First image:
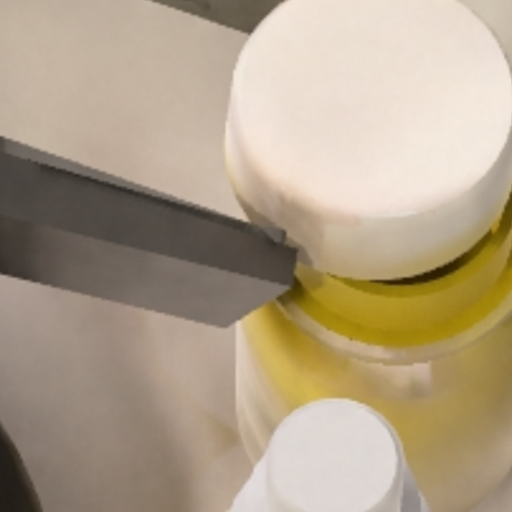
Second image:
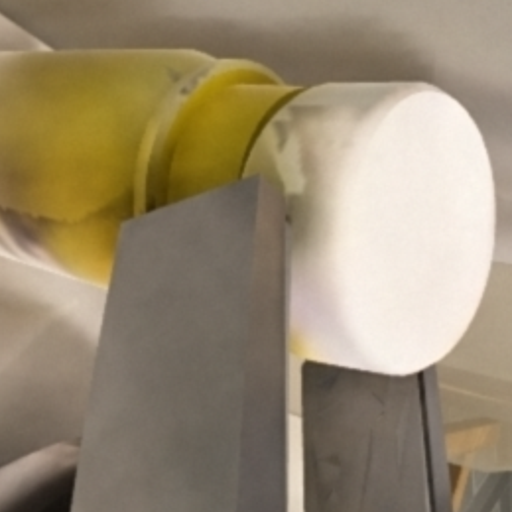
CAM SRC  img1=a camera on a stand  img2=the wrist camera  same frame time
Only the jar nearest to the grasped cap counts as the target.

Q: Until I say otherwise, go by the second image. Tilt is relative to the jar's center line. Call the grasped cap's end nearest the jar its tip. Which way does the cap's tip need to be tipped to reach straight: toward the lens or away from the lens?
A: Toward the lens, by 4.9°.
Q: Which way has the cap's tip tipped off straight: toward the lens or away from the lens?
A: Away from the lens, by 4.9°.
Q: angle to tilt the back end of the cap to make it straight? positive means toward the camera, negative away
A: -4.9°
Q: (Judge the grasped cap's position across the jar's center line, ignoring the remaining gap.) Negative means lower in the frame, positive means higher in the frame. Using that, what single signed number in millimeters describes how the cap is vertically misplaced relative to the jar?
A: -2.8 mm
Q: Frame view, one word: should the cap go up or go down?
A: up
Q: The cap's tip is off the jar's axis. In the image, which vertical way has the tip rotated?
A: Down
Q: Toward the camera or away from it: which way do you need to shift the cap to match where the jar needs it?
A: Away
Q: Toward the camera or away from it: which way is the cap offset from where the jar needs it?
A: Toward
